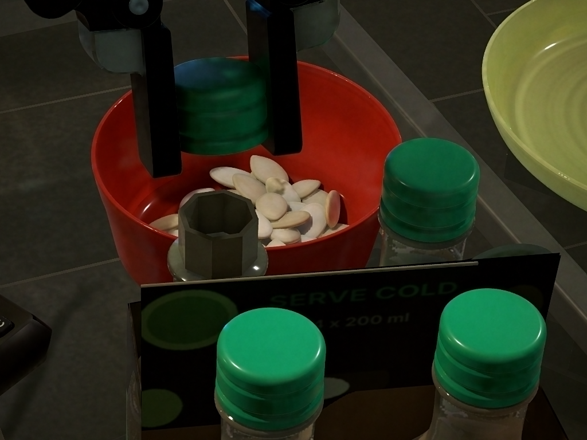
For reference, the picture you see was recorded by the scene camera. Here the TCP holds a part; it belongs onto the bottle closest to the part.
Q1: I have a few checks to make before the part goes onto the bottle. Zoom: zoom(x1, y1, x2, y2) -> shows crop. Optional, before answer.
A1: zoom(50, 30, 340, 320)
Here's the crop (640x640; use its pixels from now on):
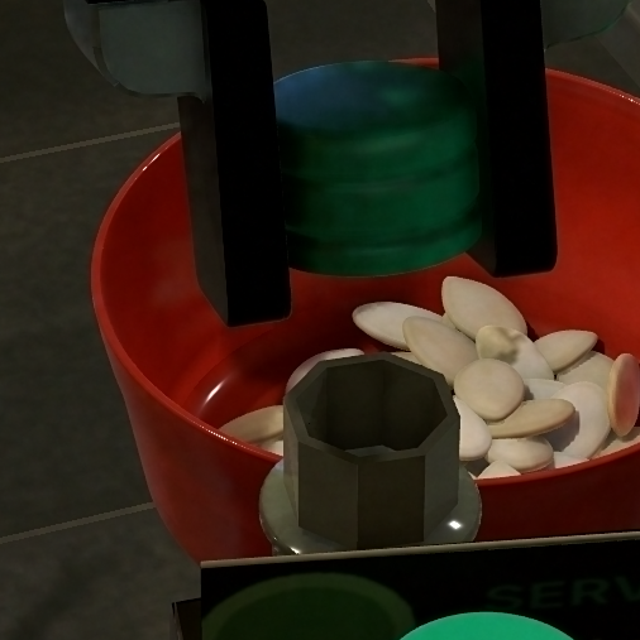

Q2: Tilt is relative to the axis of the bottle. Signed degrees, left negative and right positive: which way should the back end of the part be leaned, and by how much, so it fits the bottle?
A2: +5°

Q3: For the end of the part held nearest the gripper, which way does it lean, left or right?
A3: left

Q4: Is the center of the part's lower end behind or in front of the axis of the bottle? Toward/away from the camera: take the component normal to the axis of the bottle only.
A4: behind

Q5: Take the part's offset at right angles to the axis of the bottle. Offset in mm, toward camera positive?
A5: -3.8 mm

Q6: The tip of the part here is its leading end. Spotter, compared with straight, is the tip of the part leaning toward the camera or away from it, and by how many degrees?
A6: Toward the camera, 15°

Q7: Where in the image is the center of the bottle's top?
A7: (371, 406)

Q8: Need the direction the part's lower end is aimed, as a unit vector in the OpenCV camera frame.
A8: [0.05, 0.90, 0.43]

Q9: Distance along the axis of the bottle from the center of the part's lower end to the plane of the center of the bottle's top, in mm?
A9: 22.2 mm

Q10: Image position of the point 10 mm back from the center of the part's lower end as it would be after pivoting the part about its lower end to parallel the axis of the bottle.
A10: (371, 164)

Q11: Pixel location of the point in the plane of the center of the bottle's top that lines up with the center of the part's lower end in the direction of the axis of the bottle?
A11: (368, 385)

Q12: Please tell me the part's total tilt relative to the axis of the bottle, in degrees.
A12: 15 degrees
